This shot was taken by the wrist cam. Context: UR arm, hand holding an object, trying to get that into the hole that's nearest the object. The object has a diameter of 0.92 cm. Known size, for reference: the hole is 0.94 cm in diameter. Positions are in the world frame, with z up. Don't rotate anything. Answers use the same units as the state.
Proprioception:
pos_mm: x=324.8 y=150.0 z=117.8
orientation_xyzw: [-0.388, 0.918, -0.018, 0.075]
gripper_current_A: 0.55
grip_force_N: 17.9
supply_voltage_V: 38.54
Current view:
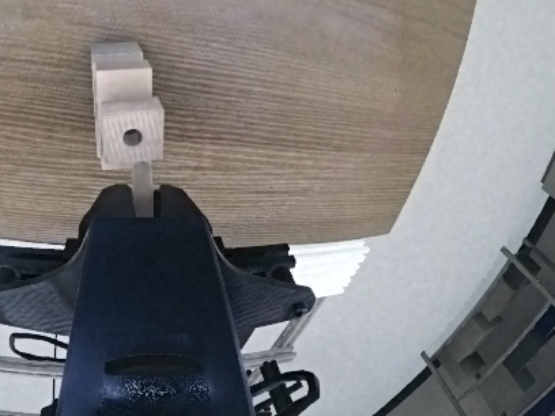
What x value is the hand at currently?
324.8
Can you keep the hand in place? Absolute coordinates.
x=324.8 y=150.0 z=117.8
